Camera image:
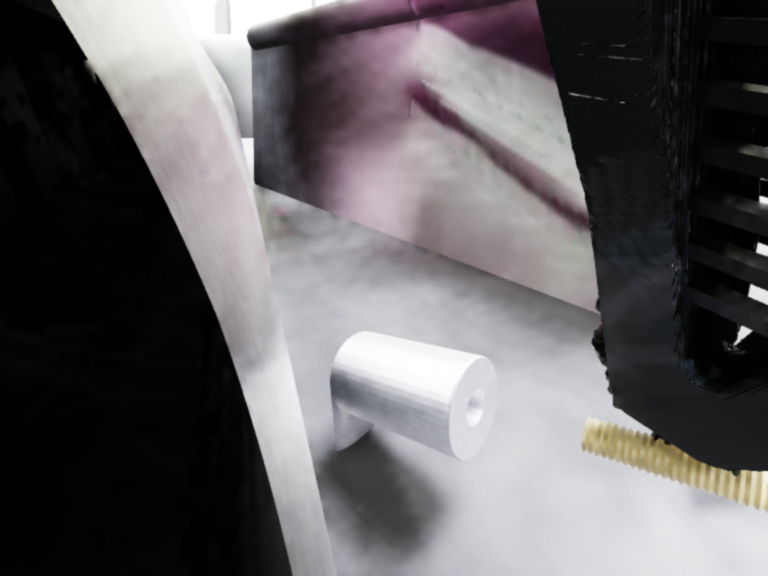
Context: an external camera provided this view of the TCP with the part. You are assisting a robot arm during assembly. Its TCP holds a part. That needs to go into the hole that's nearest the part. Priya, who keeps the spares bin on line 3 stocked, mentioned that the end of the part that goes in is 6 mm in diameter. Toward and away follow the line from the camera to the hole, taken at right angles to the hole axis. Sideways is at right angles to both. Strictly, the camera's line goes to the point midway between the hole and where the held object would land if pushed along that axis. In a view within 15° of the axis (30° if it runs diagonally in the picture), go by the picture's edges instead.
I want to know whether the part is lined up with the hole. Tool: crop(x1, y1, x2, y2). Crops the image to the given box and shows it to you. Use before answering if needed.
crop(348, 156, 768, 576)
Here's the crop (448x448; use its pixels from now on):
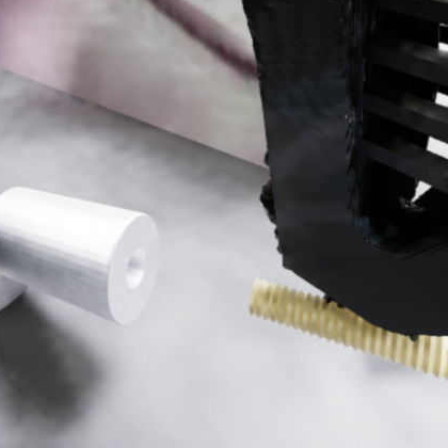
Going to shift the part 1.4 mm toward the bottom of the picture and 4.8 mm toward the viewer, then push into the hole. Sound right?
Not yet. That move goes the wrong way. Move the part 1.4 mm toward the bottom of the picture and 4.8 mm away from the viewer. Then push it straight in.
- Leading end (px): (254, 296)
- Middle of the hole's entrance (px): (136, 268)
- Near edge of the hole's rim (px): (127, 266)
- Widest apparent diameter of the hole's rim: 41 px
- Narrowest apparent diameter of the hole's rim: 17 px
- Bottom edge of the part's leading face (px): (251, 315)
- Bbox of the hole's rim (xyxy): [126, 248, 145, 288]
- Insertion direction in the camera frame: [-0.76, -0.08, 0.65]
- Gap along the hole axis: 22.4 mm
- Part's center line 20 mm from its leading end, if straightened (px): (427, 348)
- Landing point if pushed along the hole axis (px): (127, 258)
